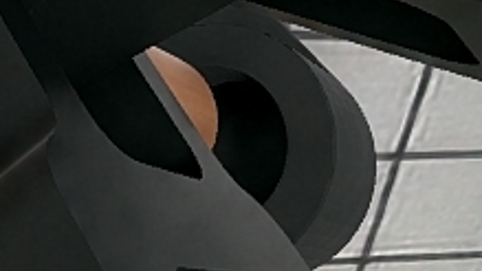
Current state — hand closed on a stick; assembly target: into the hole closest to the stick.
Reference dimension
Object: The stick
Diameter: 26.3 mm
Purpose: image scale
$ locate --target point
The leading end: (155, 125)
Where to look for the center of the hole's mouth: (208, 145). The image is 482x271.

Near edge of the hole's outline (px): (283, 172)
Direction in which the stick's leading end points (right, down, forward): [0.52, 0.24, 0.82]
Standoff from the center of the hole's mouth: 0.0081 m
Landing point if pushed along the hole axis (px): (172, 131)
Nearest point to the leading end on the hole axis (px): (191, 139)
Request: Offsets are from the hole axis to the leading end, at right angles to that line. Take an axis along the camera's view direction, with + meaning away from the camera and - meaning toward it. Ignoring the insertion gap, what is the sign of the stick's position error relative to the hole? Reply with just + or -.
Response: +
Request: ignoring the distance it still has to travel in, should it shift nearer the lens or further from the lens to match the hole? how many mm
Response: nearer the lens, 8.0 mm
